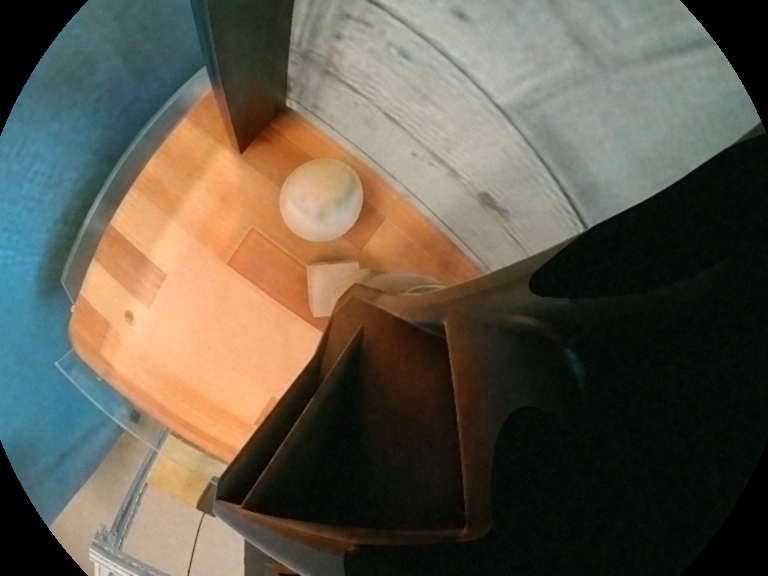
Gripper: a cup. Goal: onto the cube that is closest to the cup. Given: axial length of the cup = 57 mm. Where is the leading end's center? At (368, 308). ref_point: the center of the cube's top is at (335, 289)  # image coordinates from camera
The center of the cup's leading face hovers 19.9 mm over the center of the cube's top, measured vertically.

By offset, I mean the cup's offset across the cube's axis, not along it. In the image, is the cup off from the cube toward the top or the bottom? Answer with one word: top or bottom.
bottom
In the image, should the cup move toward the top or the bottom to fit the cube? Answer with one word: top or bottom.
top
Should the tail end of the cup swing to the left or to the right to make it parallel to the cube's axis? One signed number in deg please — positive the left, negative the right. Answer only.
+3
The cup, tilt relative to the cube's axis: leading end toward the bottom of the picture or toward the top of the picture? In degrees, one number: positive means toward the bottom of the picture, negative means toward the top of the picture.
-4
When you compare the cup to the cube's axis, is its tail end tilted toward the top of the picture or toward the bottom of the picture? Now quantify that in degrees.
4° down
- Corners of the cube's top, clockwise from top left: (309, 264), (359, 262), (361, 313), (312, 317)
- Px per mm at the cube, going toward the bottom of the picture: 1.8
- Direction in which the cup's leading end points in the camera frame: [-0.37, -0.20, 0.91]
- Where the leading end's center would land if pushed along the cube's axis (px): (359, 301)
